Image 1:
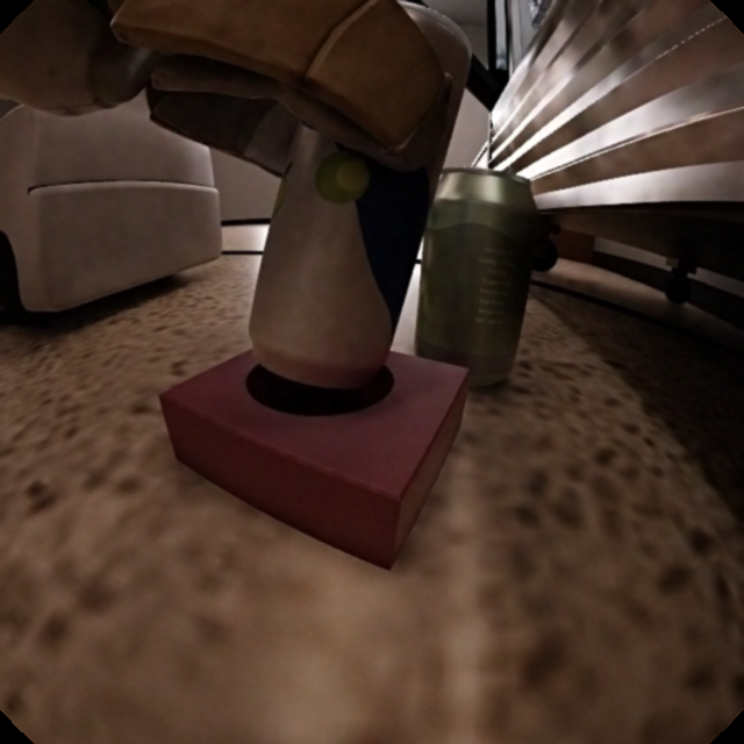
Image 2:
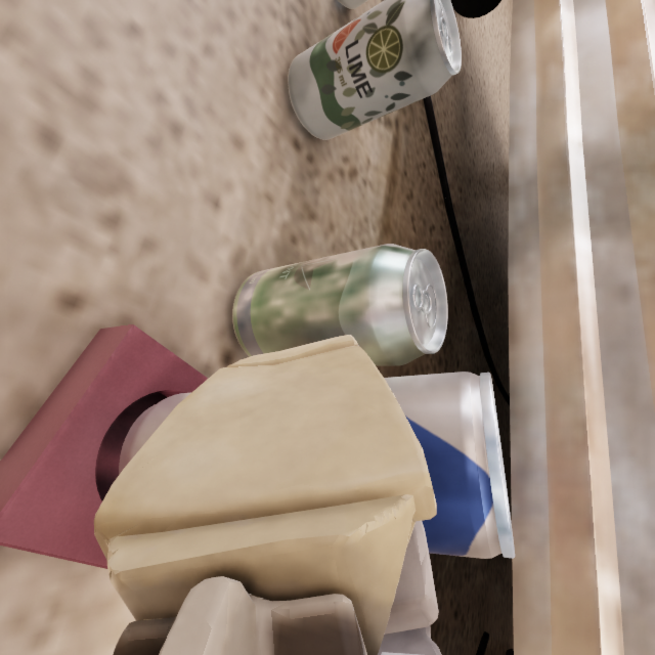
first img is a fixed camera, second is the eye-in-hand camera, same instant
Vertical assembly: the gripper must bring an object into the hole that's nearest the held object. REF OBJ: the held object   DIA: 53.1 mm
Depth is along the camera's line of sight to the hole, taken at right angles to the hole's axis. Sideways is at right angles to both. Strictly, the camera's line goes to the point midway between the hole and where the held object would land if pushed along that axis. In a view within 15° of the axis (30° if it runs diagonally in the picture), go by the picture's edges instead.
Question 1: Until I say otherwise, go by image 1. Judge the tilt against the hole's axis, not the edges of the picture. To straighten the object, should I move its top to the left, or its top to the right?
Top to the left
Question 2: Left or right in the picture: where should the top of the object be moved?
Left
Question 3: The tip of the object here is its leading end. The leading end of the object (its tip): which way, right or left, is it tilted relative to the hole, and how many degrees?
Left, 13.0°
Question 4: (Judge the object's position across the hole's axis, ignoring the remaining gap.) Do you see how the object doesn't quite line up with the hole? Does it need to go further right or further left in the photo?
It needs to go further right.
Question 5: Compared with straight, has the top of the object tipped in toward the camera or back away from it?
It has tipped 4.2 degrees back away from the camera.
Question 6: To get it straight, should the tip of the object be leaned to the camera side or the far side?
Lean it 4.2° to the far side.
